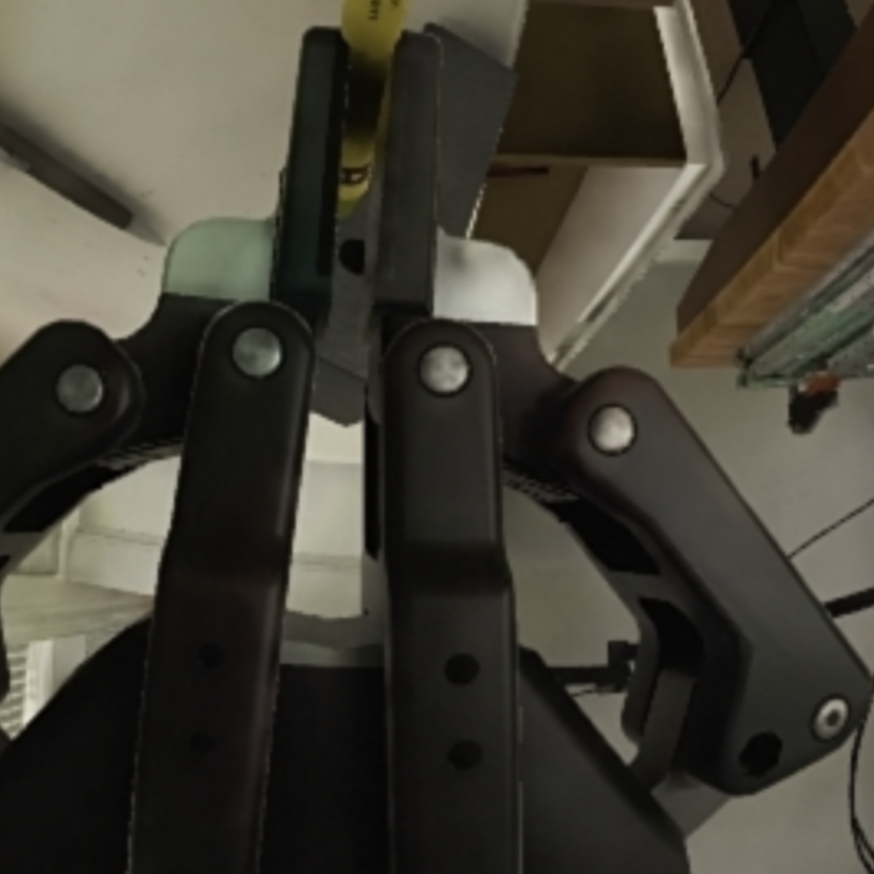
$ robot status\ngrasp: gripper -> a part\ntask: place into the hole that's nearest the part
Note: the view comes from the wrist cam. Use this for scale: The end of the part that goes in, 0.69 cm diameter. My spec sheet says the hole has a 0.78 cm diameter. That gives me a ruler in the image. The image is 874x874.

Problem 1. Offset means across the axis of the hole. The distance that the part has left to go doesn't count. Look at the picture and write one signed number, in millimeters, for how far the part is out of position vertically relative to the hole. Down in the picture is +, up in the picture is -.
-4.9 mm

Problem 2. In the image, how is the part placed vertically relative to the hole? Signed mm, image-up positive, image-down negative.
+4.9 mm

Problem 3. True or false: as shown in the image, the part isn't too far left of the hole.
False

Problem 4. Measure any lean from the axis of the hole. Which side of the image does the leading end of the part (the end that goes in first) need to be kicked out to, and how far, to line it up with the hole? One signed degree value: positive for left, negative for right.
16°

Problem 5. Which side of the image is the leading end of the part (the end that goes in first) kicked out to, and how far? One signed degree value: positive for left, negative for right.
-16°
